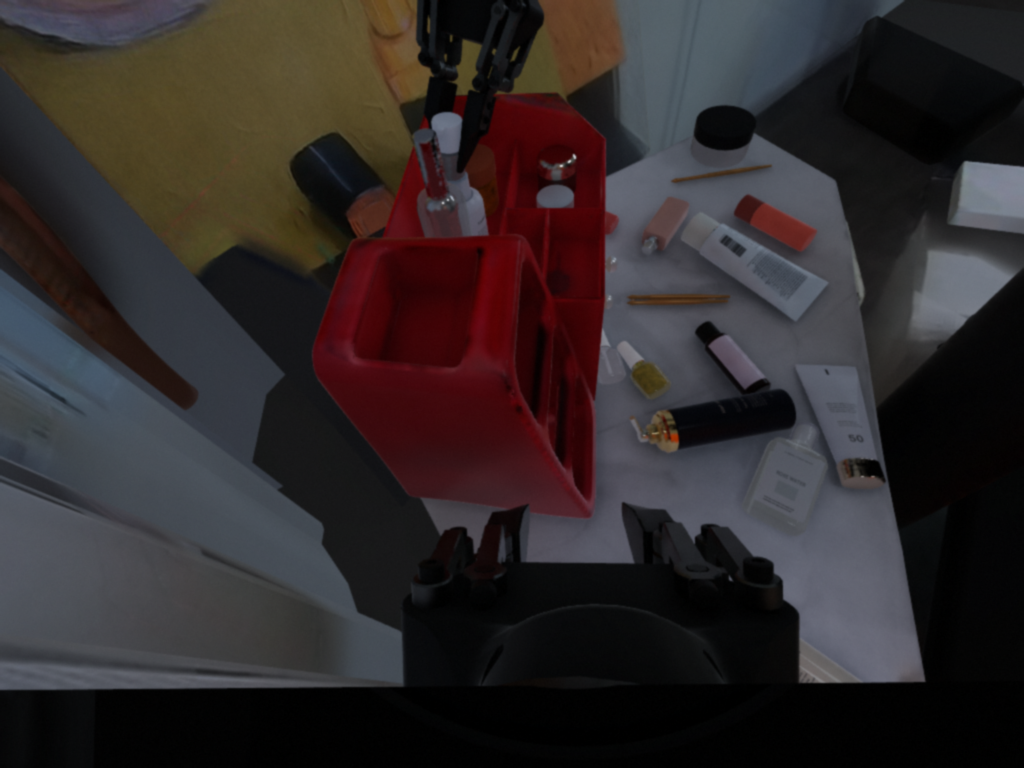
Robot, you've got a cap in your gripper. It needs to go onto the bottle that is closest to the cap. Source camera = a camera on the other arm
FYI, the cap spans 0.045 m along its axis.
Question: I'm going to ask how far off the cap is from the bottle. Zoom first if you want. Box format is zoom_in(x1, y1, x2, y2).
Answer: zoom_in(400, 90, 530, 220)
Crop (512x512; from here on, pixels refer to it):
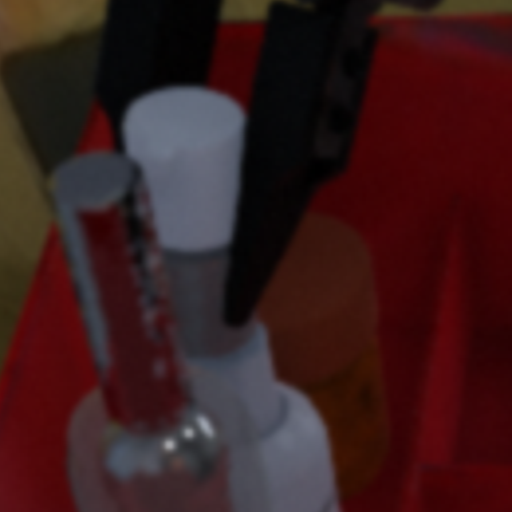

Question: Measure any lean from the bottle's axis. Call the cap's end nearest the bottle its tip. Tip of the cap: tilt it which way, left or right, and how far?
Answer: 8° to the right

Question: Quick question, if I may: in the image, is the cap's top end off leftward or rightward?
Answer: It is off 8° rightward.

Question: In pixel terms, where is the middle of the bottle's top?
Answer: (221, 341)

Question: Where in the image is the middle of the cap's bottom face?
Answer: (199, 326)

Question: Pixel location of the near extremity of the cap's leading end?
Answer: (206, 360)

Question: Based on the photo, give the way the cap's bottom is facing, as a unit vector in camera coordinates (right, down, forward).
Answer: [-0.04, 0.58, 0.82]

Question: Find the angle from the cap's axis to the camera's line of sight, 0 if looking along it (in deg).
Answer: 58

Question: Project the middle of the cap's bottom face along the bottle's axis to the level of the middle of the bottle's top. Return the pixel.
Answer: (205, 355)
